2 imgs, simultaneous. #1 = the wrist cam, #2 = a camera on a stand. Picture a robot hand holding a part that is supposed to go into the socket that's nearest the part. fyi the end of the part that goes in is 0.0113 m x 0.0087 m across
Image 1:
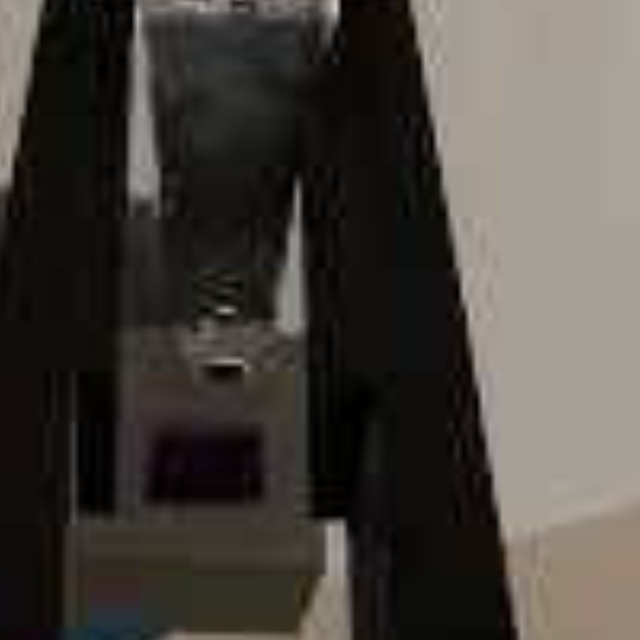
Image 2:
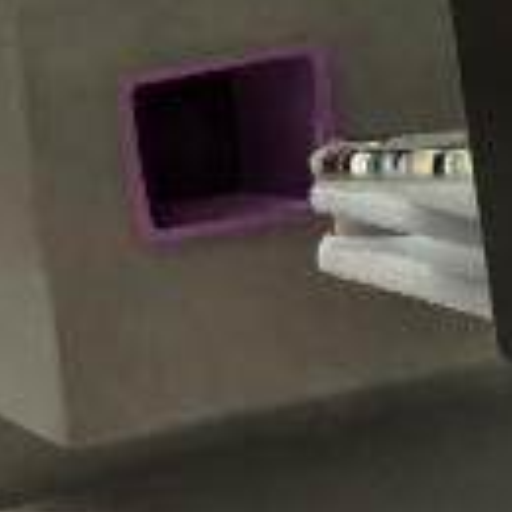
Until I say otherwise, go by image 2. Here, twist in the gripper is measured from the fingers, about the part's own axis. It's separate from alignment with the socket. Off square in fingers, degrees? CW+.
+2°
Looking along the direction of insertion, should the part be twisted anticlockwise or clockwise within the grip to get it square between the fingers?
anticlockwise
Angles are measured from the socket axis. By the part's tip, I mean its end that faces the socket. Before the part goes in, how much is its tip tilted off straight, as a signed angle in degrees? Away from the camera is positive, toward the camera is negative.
-6°
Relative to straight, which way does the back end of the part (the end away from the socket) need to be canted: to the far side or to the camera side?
Camera side
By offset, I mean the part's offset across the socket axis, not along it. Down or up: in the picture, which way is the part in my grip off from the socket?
down
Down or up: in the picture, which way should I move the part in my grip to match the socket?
up
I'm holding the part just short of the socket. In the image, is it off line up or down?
down
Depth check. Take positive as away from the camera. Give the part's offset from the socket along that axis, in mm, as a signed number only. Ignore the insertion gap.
+0.6
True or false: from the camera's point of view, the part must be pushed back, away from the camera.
False
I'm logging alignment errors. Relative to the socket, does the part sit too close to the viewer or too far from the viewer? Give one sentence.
It sits too far from the viewer.
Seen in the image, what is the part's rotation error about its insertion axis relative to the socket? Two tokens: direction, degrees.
clockwise 3
